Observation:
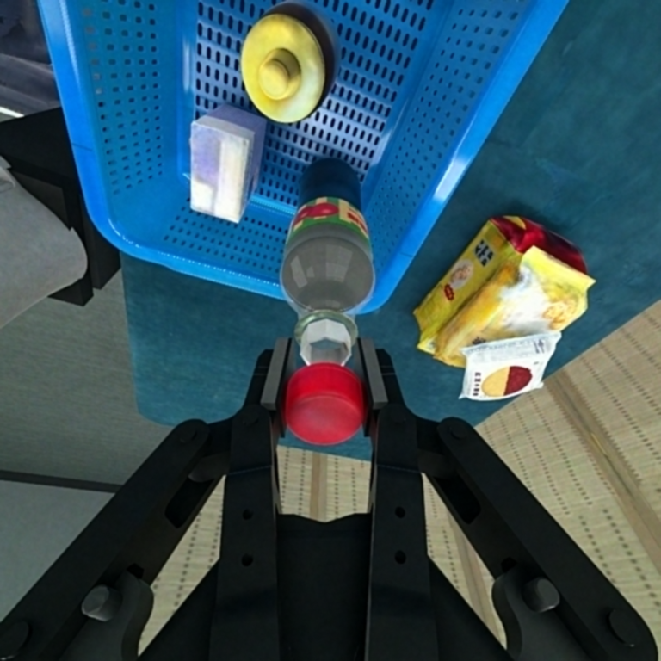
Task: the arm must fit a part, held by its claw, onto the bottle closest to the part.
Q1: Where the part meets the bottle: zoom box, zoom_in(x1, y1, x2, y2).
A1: zoom_in(240, 280, 430, 470)
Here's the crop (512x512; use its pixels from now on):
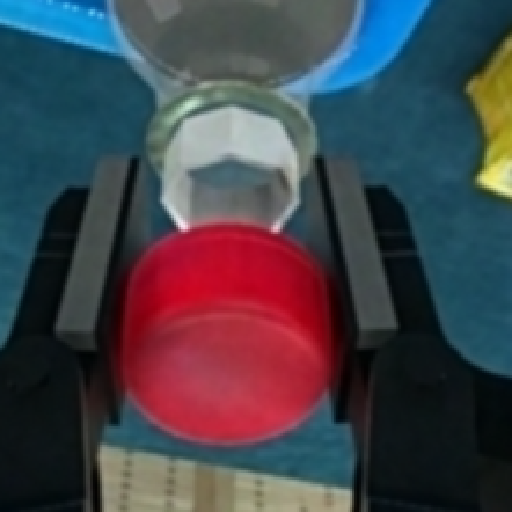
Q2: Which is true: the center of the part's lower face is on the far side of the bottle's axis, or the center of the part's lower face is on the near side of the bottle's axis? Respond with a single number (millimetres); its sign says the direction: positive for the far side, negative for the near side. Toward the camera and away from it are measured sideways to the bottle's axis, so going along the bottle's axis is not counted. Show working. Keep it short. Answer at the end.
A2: Leading end at (227, 300), bottle at (230, 201)
Gap along the axis ≈ 26.6 mm
Pushed straight on, it lands at (230, 174)
Its miss has a component of 26.6 px to the near side
Scale that way ≈ 3.74 px/mm
Offset = 26.6 / 3.74 = 7.1 mm
Final answer: -7.1
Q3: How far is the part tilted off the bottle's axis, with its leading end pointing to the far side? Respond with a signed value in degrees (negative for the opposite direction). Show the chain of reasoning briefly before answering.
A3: If it were straight, the part would be seen about 55° from end-on
It's seen about 43° from end-on
Its tail end leans 55 - 43 = 12° to the near side, so its leading end points to the far side
Final answer: 12
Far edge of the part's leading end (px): (226, 371)
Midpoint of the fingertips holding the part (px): (227, 219)
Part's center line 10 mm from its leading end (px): (227, 349)
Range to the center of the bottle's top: 15.0 cm
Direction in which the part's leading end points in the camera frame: [-0.01, -0.52, 0.85]
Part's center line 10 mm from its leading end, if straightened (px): (226, 358)
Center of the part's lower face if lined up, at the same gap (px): (227, 326)
